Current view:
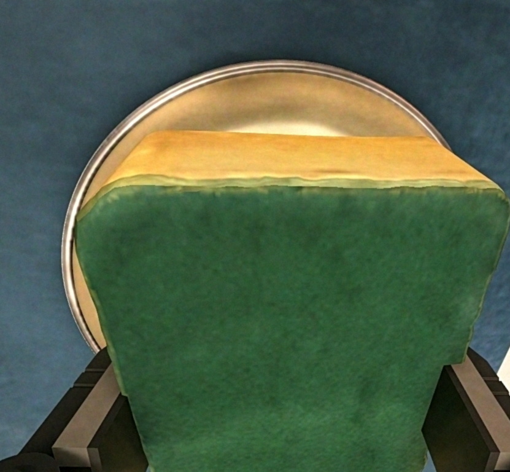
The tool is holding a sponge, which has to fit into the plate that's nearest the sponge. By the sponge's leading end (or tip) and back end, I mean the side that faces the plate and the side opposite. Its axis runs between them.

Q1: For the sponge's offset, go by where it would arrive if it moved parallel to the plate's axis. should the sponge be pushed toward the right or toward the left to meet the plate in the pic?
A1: toward the right
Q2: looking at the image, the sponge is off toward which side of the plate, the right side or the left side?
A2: the left side
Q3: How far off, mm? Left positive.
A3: 2 mm
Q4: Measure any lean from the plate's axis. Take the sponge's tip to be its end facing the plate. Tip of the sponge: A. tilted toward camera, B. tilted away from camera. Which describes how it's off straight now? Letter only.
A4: A
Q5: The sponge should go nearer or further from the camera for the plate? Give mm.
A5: Further, 1 mm.
